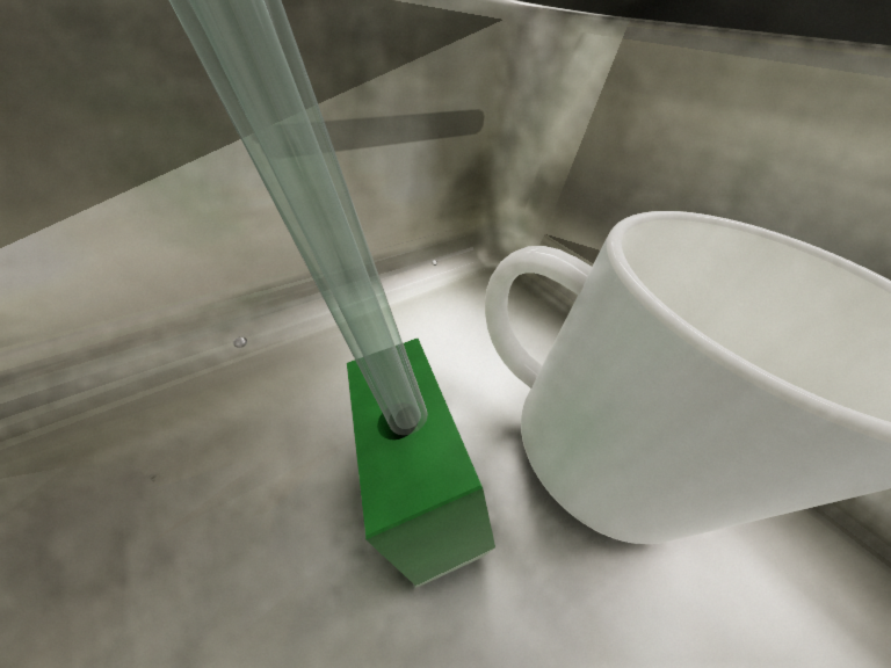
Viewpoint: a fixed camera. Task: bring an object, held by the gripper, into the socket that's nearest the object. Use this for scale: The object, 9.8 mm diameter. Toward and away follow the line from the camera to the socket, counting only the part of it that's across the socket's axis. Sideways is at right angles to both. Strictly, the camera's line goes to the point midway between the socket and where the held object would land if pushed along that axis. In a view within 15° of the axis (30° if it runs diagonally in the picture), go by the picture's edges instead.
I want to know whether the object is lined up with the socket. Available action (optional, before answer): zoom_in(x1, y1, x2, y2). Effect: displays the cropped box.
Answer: zoom_in(330, 270, 530, 470)
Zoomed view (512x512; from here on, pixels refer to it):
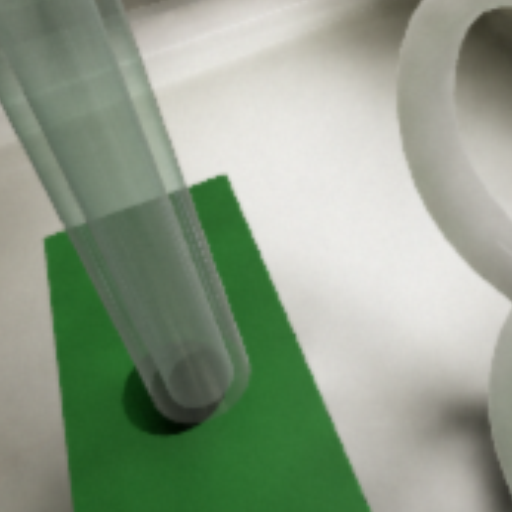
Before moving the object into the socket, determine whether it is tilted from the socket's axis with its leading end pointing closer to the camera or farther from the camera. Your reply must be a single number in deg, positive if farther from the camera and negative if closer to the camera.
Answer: 0
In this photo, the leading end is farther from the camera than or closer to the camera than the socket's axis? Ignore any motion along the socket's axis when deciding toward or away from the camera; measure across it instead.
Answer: Closer
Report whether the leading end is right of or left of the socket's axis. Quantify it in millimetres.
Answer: Right, 3 mm
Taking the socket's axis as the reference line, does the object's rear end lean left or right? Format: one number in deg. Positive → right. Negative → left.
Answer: 0
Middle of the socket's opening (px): (175, 385)
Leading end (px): (200, 377)
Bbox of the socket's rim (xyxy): [122, 340, 228, 435]
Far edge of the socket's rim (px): (158, 347)
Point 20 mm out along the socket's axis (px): (113, 254)
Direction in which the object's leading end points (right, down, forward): [0.17, 0.75, 0.64]
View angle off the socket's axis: 38°
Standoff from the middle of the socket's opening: 4 mm
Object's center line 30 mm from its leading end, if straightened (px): (98, 140)
